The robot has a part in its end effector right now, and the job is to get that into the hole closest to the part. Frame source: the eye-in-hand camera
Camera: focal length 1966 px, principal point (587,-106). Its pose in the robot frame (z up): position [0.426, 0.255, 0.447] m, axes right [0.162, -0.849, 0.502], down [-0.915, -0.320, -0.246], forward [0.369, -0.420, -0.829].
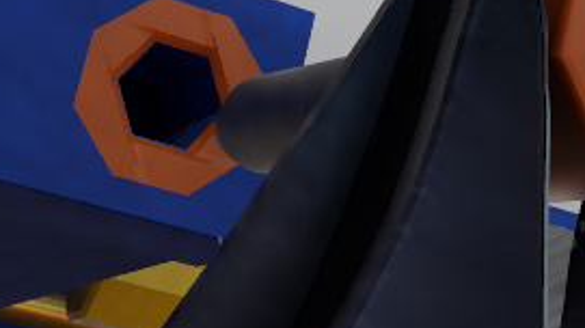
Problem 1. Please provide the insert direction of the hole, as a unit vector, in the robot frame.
[0.00, 0.00, -1.00]
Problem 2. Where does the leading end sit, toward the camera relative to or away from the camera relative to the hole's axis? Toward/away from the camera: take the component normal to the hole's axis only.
Toward
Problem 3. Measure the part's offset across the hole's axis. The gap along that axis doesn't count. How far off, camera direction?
4.7 mm too close to the camera.
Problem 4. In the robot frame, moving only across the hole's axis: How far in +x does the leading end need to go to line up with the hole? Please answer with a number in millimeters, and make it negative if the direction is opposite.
8.0
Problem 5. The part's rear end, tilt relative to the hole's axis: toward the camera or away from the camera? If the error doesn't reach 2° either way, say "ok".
Away
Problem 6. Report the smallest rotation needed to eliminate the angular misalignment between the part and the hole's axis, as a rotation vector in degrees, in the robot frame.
[-8, 1, 0]
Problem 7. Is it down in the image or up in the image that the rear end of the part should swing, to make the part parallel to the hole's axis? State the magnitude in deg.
6° up
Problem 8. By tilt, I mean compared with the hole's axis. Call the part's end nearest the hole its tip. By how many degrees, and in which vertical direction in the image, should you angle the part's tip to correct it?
6° down
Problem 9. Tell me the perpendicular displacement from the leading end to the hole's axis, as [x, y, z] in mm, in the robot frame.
[8.0, 0.5, 0.0]
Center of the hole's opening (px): (173,94)
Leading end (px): (241,128)
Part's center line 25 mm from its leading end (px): (365,105)
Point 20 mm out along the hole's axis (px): (233,64)
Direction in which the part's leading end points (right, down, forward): [-0.61, 0.18, 0.77]
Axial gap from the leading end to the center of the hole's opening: 26.1 mm
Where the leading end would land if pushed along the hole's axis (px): (160,161)
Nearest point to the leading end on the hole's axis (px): (253,54)
